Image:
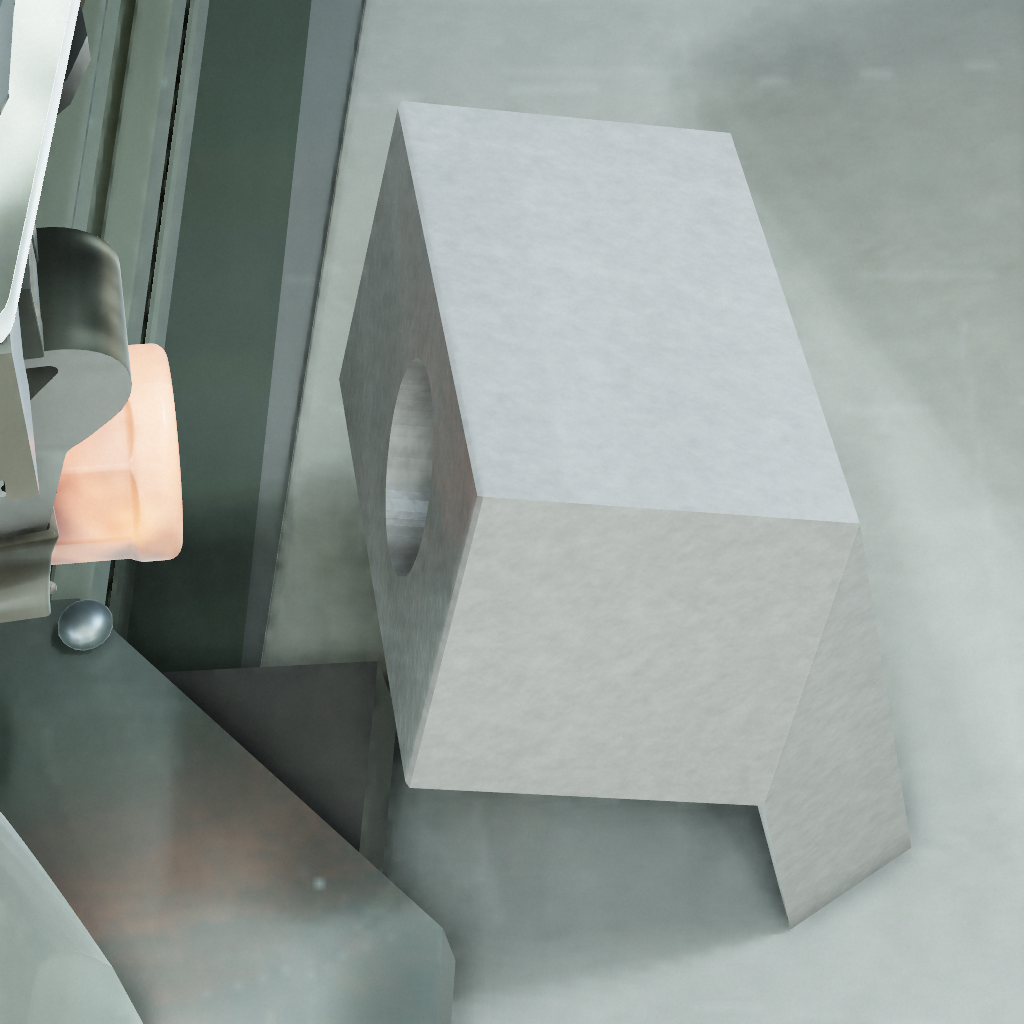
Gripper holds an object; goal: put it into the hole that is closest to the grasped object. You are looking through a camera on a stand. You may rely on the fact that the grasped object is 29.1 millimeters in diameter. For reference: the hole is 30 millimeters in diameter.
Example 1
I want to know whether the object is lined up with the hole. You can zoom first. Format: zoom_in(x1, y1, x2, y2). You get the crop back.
zoom_in(0, 240, 470, 710)
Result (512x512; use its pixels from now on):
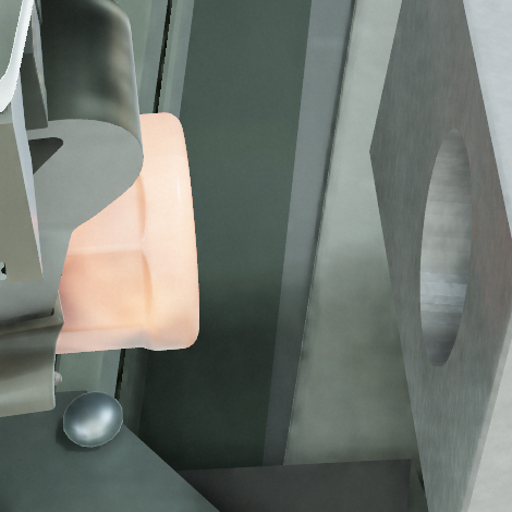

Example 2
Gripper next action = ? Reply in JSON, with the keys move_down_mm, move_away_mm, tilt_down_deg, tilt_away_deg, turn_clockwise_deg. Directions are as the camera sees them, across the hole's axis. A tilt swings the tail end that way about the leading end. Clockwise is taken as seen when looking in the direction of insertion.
{"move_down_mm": 0.1, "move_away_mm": 0.0, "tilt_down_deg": -9, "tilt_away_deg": -5, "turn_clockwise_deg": 0}

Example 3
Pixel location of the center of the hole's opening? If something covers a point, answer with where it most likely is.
(445, 248)

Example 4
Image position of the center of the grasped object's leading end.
(189, 229)

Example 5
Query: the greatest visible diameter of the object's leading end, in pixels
234

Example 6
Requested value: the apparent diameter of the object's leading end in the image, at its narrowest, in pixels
13

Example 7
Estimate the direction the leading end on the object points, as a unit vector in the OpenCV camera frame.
[0.99, -0.08, 0.15]

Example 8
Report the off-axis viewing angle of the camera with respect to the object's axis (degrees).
87

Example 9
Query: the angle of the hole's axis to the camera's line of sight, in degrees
78

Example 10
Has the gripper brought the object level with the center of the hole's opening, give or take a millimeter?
No

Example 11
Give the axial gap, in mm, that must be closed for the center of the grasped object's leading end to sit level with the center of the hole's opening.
32.2 mm

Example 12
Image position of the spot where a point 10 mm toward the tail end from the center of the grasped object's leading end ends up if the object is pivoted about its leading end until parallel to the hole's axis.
(108, 223)

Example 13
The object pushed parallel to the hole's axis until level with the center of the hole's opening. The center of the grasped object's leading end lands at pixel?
(445, 248)

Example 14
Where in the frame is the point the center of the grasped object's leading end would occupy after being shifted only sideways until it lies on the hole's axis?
(189, 230)
